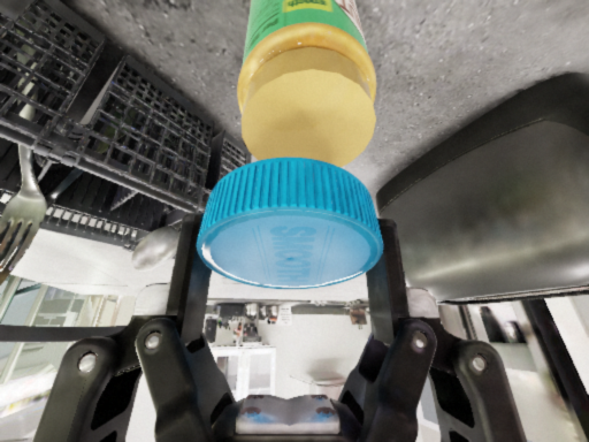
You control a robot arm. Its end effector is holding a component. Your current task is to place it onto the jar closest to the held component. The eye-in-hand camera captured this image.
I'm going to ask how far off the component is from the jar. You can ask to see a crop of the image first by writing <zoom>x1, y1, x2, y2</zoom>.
<zoom>140, 10, 450, 320</zoom>
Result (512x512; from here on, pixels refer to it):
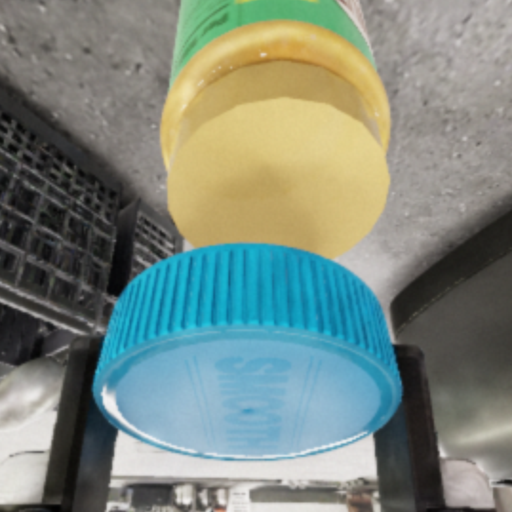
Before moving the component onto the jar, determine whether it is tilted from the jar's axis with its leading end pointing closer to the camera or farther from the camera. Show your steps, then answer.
If it were straight, the component would be seen about 64° from end-on
It's seen about 55° from end-on
Its back end leans 64 - 55 = 9° closer to the camera, so its leading end points farther from the camera
=> Farther
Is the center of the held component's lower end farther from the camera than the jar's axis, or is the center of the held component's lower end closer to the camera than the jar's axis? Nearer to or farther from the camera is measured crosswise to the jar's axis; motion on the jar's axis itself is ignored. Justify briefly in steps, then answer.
Leading end at [248, 345], jar at [276, 208]
Gap along the axis ≈ 43.6 mm
Pushed straight on, it lands at [248, 224]
Its miss has a component of 14.7 px farther from the camera
Scale that way ≈ 2.36 px/mm
Offset = 14.7 / 2.36 = 6.2 mm
=> Farther
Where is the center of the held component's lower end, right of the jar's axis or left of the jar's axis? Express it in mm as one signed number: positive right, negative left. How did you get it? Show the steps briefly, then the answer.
Leading end at [248, 345], jar at [276, 208]
Gap along the axis ≈ 43.6 mm
Pushed straight on, it lands at [248, 224]
Its miss has a component of 28.9 px left
Scale that way ≈ 3.18 px/mm
Offset = 28.9 / 3.18 = 9.1 mm
=> -9.1
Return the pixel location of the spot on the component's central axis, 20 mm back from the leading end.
[248, 413]
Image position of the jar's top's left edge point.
[168, 212]
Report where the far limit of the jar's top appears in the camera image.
[275, 274]
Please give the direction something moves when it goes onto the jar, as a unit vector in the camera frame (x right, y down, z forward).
[-0.01, -0.90, 0.43]
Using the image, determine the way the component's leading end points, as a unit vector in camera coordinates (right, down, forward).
[0.00, -0.82, 0.57]
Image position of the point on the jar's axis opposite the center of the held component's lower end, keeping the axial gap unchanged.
[282, 334]
